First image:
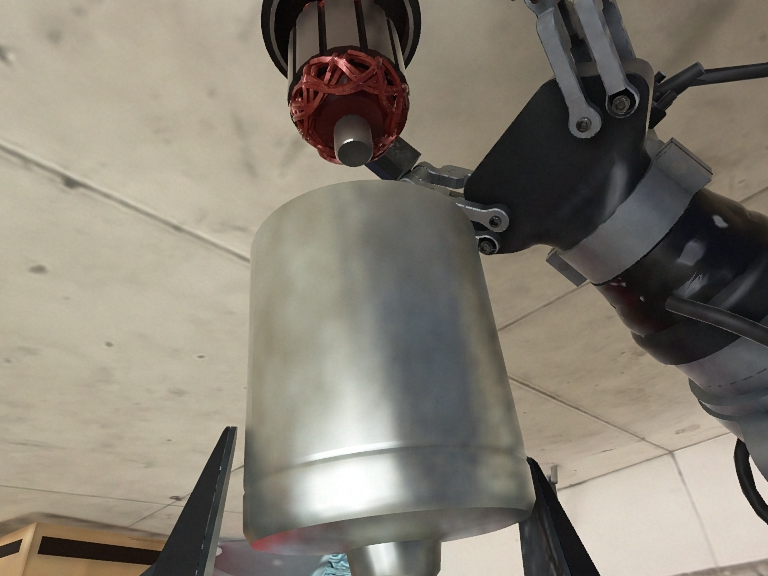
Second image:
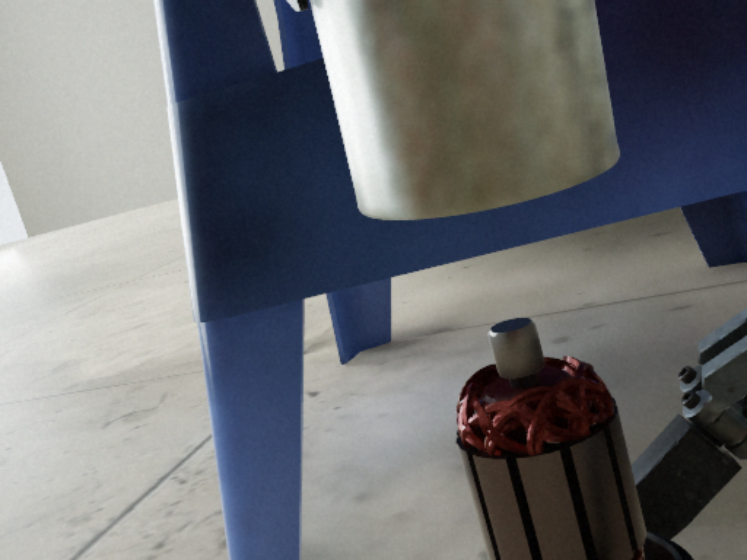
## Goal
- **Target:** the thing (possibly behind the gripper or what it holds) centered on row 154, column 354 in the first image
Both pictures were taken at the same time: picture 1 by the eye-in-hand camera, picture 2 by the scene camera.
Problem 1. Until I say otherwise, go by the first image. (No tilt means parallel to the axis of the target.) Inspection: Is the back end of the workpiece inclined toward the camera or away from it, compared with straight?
The back end is inclined 5° away from the camera.
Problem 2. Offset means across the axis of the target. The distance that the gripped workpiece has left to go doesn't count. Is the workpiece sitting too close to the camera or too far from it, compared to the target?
Too far
